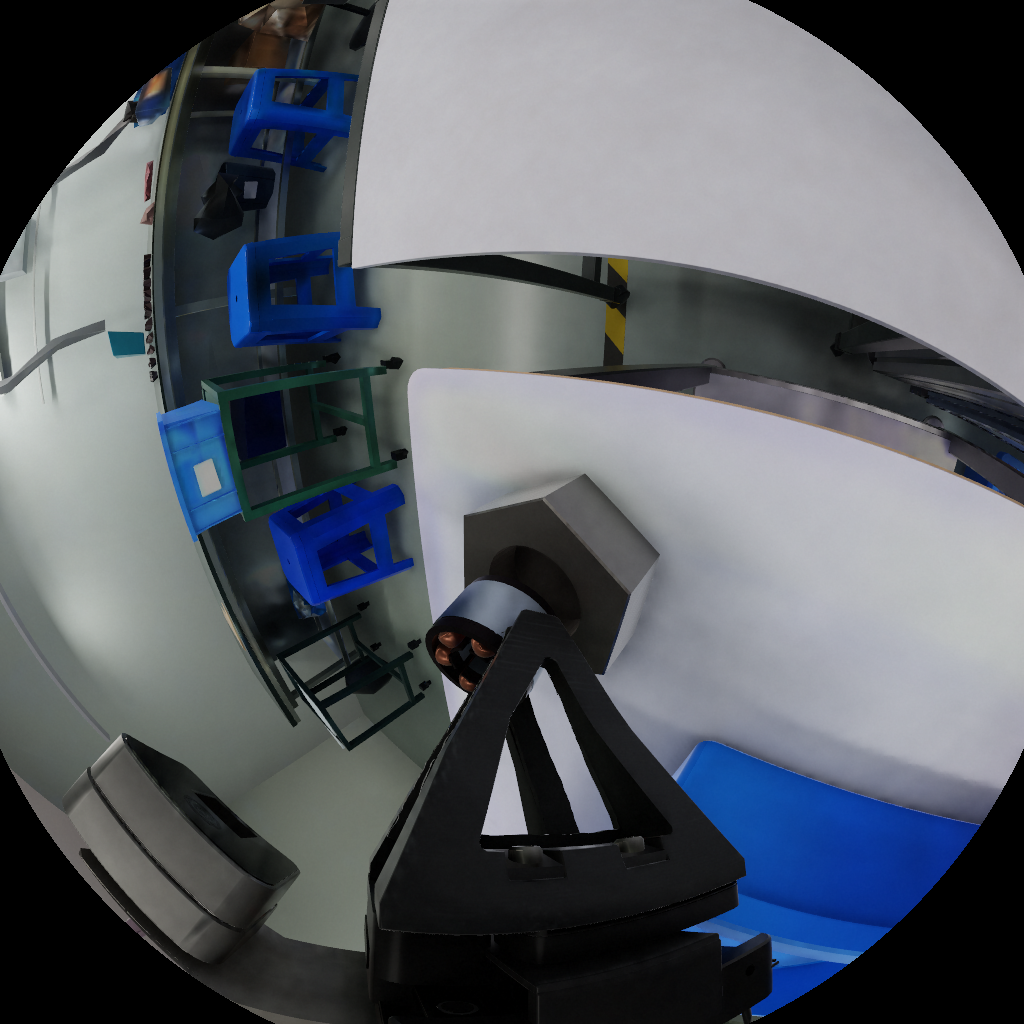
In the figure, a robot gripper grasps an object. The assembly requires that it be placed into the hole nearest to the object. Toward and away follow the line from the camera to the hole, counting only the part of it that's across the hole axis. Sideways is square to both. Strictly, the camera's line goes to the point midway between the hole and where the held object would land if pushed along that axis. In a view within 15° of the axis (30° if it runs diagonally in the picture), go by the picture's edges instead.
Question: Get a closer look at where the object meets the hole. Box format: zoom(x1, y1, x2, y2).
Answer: zoom(430, 510, 620, 700)
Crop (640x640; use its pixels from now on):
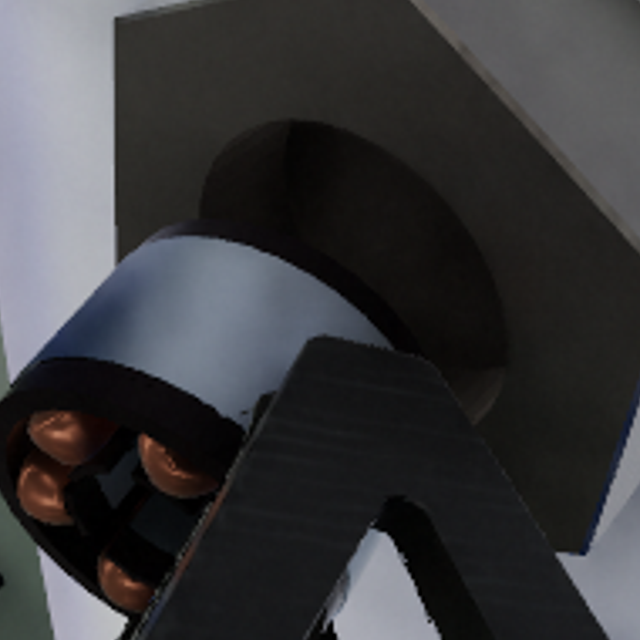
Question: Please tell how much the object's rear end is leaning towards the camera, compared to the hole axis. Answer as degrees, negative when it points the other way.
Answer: 2
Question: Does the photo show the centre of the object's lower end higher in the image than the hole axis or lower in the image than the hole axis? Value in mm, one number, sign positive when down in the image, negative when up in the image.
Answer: 1.1
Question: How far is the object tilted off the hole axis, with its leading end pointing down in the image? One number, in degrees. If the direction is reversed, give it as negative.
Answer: -11
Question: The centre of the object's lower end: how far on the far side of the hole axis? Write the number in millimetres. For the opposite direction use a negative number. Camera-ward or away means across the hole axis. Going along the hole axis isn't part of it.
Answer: 2.0
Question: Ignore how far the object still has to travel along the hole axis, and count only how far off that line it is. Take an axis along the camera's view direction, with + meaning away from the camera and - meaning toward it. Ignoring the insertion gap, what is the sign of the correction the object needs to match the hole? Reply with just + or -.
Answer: -
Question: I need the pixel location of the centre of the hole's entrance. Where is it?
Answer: (342, 291)
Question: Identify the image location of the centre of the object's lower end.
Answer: (275, 361)
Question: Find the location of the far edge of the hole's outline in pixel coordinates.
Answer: (259, 362)
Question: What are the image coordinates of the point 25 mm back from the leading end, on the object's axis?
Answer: (140, 544)
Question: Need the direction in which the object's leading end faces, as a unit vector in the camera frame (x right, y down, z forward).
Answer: [0.47, -0.47, 0.75]
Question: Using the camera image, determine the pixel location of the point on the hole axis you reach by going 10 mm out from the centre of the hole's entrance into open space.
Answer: (282, 341)
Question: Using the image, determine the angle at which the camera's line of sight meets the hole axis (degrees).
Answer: 50°
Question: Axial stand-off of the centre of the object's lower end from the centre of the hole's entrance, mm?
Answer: 10.8 mm
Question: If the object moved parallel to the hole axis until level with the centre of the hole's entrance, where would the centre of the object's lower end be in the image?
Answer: (339, 307)
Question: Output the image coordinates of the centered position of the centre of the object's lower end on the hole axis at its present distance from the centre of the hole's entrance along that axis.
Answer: (277, 345)
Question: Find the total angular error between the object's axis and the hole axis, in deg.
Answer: 11°
